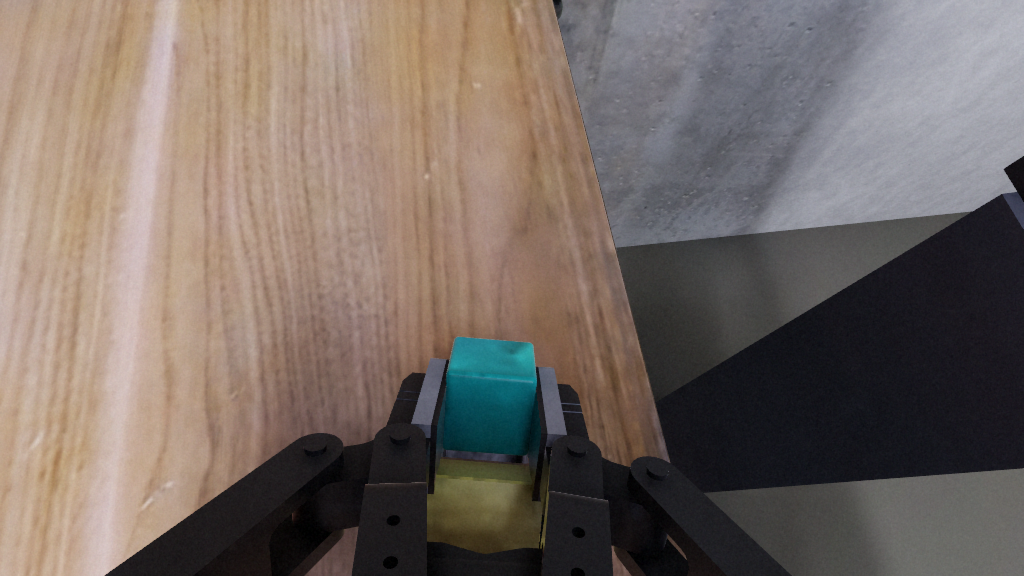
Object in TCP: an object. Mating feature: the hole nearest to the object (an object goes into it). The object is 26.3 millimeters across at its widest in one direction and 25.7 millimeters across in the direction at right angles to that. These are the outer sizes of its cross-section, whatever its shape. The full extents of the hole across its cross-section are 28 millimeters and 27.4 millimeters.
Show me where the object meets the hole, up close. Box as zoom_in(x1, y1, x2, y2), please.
zoom_in(400, 340, 570, 510)
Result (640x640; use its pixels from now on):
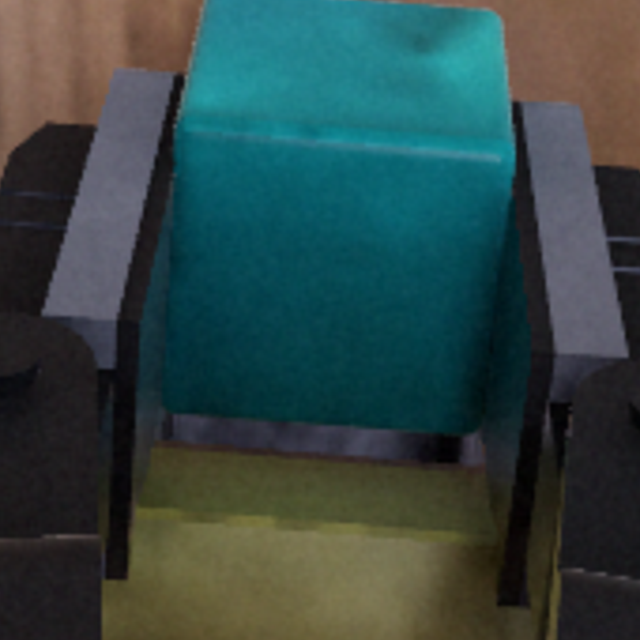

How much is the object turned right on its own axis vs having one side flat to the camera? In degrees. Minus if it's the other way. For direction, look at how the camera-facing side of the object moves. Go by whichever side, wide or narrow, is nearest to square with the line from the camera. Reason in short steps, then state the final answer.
Across its leading end, its midline runs from (173, 326) to (477, 349)
Square to the camera, that would run from (173, 325) to (477, 351)
So it's rolled about 1° right
So: +1

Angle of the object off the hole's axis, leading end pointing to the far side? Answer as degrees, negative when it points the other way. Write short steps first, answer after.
If it were straight, the object would be seen about 77° from end-on
It's seen about 55° from end-on
Its back end leans 77 - 55 = 22° to the near side, so its leading end points to the far side
So: +22

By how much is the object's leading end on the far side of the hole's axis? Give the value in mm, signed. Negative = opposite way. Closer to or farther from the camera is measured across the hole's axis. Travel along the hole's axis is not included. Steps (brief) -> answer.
Leading end at (325, 338), hole at (316, 406)
Gap along the axis ≈ 6.6 mm
Pushed straight in, it lands at (318, 415)
Its miss has a component of 9.0 px to the near side
Scale that way ≈ 3.17 px/mm
Offset = 9.0 / 3.17 = 2.8 mm
So: -2.8

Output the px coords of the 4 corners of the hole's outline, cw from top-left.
(171, 354), (466, 379), (485, 466), (139, 438)

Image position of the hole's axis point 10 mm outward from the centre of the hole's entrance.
(327, 291)

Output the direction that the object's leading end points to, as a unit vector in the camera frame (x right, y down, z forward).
[-0.09, 0.94, 0.33]

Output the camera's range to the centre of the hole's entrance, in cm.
18.2 cm

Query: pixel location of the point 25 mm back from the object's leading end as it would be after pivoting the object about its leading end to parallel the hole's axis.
(352, 48)
